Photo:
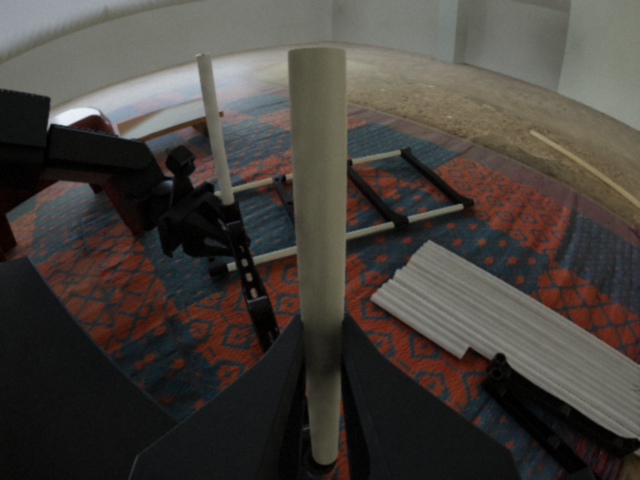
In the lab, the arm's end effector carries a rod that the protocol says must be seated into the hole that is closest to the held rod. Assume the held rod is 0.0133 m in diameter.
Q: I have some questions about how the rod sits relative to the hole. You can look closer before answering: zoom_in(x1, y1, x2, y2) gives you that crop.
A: zoom_in(280, 380, 380, 480)
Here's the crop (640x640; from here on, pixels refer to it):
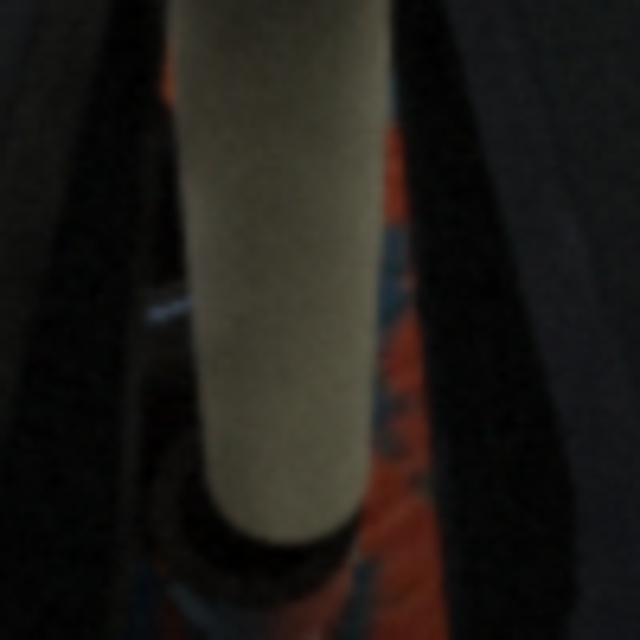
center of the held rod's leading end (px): (287, 474)
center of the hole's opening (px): (253, 508)
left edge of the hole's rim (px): (176, 508)
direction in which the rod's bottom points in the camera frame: [0.02, 0.89, 0.45]
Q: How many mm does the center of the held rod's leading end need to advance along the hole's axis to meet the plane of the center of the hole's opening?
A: Hard to tell from nearly end-on: roughly 6 to 27 mm. A look from the side would help.
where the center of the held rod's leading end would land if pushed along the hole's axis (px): (289, 502)
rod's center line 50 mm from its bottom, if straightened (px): (280, 319)
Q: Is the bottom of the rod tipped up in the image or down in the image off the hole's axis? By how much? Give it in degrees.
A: down, 13 degrees
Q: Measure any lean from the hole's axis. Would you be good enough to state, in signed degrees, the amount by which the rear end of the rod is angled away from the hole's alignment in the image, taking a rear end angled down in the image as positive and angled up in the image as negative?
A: -13°
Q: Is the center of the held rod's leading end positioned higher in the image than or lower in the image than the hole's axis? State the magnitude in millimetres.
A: higher, 0.6 mm
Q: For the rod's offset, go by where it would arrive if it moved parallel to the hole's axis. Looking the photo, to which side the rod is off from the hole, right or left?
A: Right
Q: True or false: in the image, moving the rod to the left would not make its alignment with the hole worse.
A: True
